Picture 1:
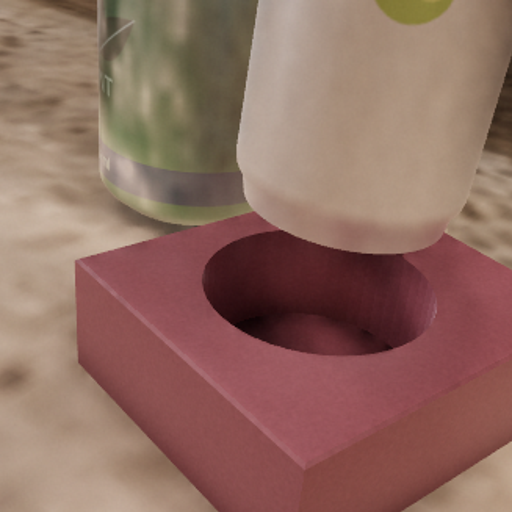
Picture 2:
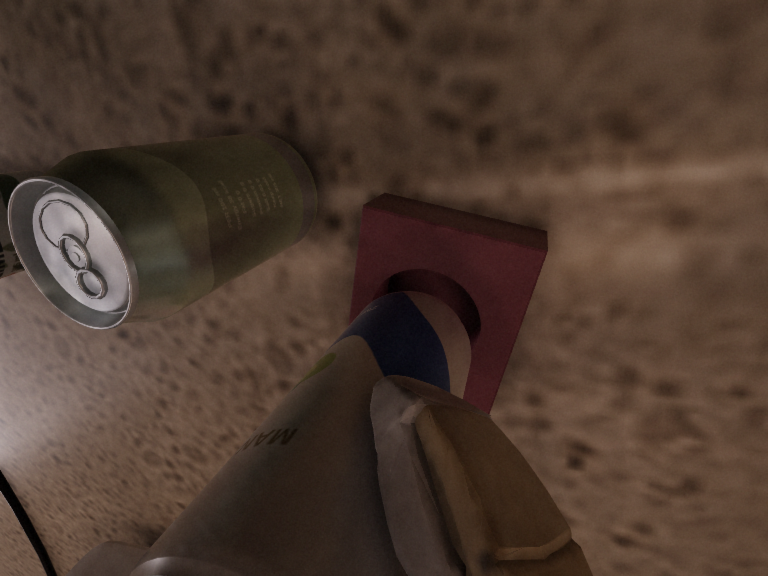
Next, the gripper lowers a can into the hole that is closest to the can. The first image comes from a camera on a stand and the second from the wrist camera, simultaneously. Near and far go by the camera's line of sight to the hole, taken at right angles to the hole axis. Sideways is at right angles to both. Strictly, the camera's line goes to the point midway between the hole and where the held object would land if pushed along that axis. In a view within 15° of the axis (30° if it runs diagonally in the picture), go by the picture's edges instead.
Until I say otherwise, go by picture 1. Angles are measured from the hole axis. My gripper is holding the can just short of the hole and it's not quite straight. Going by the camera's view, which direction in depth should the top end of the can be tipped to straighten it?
Toward the camera
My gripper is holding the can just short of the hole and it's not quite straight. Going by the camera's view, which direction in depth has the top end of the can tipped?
Away from the camera
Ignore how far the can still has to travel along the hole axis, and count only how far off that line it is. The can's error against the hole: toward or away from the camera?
Away
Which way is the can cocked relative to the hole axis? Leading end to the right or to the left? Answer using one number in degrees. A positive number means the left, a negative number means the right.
3.6
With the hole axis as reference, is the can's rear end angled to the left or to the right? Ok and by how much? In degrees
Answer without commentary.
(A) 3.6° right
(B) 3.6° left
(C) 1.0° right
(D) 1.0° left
A
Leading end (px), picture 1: (344, 206)
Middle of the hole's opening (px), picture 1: (320, 285)
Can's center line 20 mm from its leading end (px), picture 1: (362, 125)
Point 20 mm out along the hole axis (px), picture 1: (331, 212)
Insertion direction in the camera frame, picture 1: [-0.11, 0.85, 0.51]
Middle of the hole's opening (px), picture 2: (423, 321)
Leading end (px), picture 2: (415, 338)
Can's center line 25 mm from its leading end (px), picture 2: (400, 366)
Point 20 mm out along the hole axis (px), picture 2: (412, 341)
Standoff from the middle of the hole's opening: 21.3 mm
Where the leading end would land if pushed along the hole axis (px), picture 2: (426, 317)
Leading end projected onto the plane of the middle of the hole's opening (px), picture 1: (332, 284)
